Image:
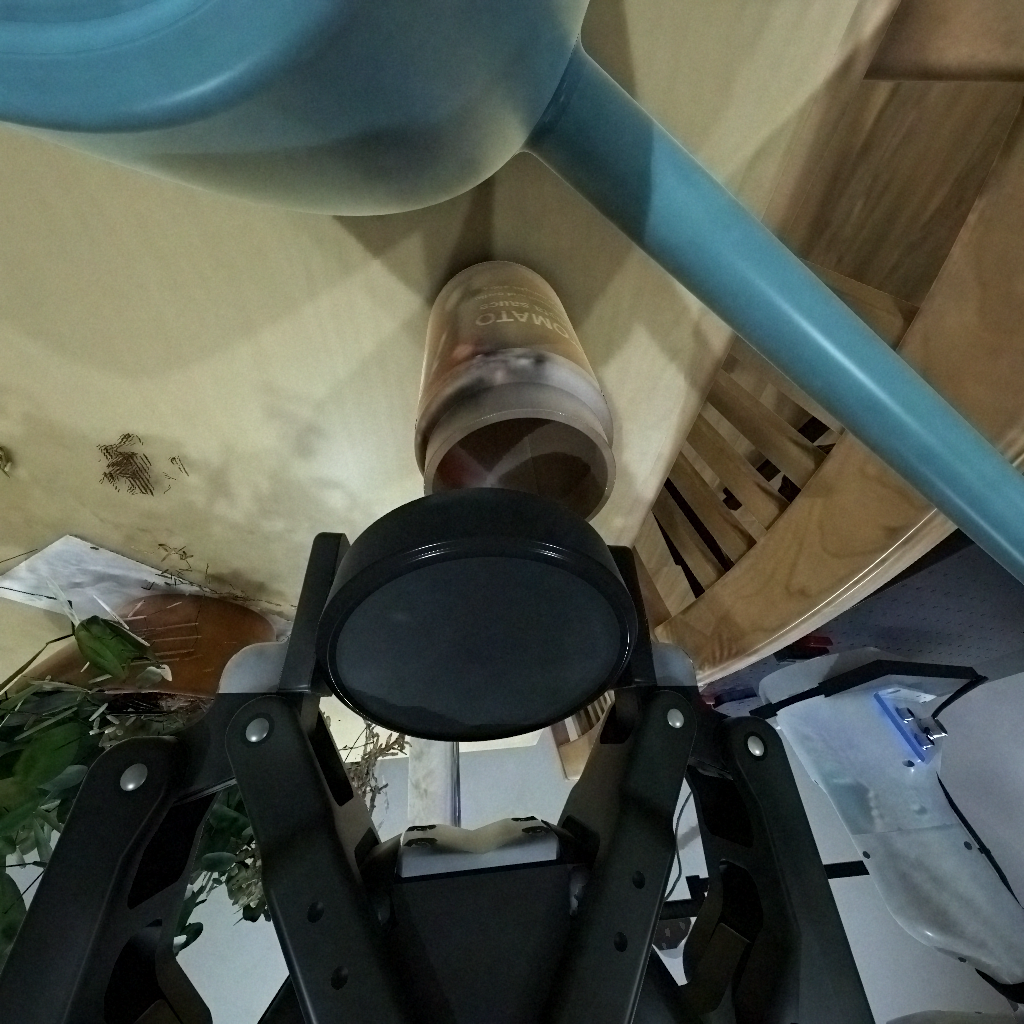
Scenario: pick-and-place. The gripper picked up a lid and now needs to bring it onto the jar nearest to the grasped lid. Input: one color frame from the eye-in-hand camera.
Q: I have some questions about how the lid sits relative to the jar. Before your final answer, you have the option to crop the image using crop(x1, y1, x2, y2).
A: crop(290, 350, 740, 800)
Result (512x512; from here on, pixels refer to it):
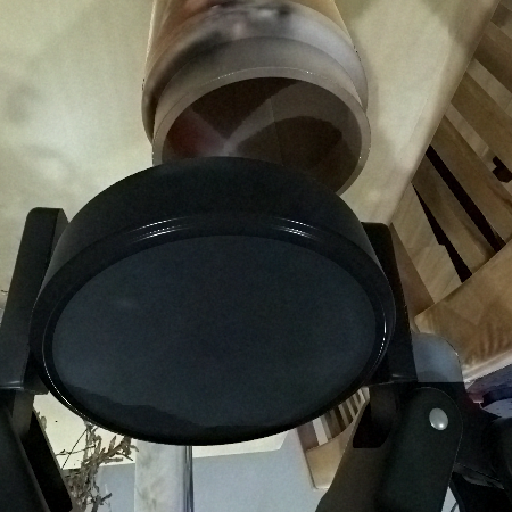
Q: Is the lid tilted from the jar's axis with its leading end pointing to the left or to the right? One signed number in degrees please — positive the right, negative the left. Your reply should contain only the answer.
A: -2
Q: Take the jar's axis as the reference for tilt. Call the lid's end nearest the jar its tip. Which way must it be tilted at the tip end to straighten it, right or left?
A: right
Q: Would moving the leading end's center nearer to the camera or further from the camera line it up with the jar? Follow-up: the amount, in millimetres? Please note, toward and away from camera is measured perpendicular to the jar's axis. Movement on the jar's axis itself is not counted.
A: further, 1.4 mm
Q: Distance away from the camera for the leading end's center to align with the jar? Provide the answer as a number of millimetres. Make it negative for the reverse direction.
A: 1.4
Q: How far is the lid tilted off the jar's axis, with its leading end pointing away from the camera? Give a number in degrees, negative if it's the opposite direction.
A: 14
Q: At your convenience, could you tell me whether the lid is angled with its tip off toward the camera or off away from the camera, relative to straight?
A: Away
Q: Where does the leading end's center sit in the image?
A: [217, 291]
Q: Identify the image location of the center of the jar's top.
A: [263, 161]
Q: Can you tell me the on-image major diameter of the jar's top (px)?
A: 221 px
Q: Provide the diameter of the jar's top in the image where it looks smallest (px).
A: 157 px
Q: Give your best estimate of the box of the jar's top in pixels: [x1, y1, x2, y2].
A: [151, 66, 371, 227]
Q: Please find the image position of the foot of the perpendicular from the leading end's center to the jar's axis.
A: [282, 287]
